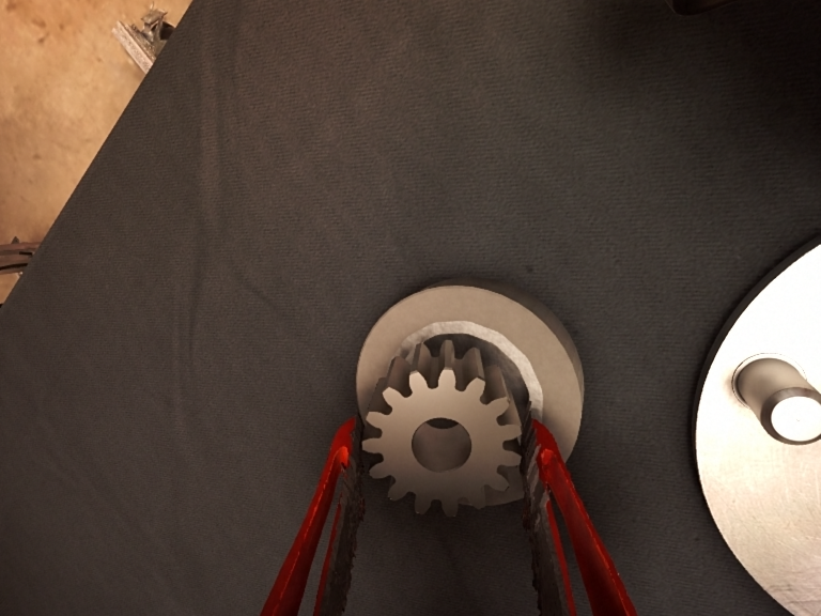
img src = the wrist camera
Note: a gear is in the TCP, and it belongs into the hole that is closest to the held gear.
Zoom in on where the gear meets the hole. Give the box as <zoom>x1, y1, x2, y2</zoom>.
<zoom>260, 280, 570, 590</zoom>
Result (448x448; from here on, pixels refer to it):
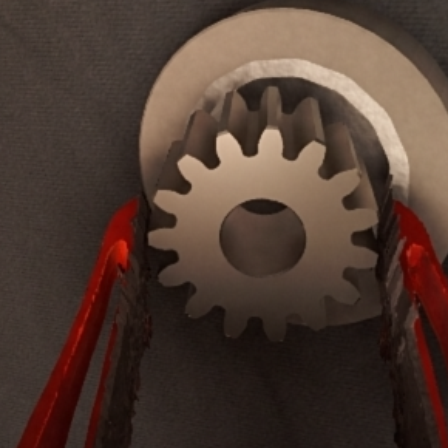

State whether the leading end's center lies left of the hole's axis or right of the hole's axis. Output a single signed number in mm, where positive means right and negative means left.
-3.6

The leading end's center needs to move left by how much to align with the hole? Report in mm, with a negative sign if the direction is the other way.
-3.6

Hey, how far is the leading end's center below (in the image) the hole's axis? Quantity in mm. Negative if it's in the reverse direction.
-0.3

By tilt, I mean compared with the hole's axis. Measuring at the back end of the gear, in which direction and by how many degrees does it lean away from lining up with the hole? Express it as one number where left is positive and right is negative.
-16°

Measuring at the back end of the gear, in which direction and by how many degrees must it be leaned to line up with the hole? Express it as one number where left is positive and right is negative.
+16°

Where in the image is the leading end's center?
[264, 181]

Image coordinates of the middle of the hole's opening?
[288, 173]

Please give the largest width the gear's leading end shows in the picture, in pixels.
199 px

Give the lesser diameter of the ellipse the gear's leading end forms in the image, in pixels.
184 px

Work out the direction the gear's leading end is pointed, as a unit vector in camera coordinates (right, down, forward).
[0.07, -0.22, 0.97]

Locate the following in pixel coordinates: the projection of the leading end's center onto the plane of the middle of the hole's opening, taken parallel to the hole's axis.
[273, 170]
